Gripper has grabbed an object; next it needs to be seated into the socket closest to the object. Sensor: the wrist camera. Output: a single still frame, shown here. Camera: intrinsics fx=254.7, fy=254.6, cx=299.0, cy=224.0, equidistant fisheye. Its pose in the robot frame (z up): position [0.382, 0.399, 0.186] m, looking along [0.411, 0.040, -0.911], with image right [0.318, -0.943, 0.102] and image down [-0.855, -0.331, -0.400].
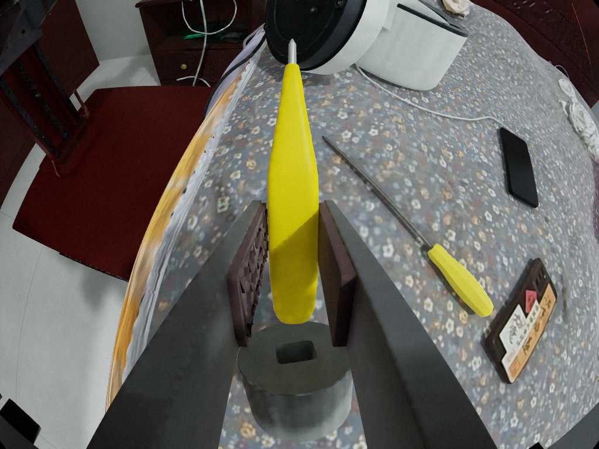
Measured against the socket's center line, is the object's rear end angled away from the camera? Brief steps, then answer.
If it were straight, the object would be seen about 57° from end-on
It's seen about 53° from end-on
Its rear end leans 57 - 53 = 4° toward the camera, so its leading end points away from the camera
=> no
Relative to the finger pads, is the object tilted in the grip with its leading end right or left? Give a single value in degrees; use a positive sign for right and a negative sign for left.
0
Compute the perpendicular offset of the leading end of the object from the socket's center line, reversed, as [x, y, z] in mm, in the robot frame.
[2.5, 1.7, -4.4]
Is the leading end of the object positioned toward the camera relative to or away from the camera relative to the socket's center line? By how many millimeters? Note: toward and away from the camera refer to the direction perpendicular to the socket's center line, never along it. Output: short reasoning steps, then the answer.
Leading end at (293, 317), socket at (295, 351)
Gap along the axis ≈ 24.6 mm
Pushed straight in, it lands at (297, 358)
Its miss has a component of 6.8 px toward the camera
Scale that way ≈ 1.28 px/mm
Offset = 6.8 / 1.28 = 5.3 mm
=> toward, 5.3 mm
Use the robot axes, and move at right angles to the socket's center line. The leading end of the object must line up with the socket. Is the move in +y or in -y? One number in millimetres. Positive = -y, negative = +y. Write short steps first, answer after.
Move right ≈ -0.8 mm, along [0.41, -0.91, 0.08]
Move away from the camera ≈ 5.3 mm, along [0.55, 0.17, -0.82]
y: -0.8 × -0.91 + 5.3 × 0.17 = 1.6 mm
=> -1.6
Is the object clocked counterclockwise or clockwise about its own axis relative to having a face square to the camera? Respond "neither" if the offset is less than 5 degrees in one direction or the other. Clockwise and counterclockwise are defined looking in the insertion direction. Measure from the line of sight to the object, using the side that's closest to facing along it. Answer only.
neither
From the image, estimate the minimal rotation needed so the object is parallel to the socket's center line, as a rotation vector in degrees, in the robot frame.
[-4, 3, 3]
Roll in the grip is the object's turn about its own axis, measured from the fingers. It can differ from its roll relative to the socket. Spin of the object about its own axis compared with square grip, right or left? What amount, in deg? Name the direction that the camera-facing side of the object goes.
right, 3 degrees
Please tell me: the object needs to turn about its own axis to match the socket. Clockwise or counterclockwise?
counterclockwise
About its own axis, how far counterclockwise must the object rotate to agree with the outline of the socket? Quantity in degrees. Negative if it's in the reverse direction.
6
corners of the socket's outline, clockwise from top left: (274, 345), (311, 339), (318, 358), (277, 364)
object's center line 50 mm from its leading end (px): (292, 203)
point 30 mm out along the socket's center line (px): (290, 301)
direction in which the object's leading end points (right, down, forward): [0.00, 0.96, 0.27]
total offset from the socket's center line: 5.3 mm
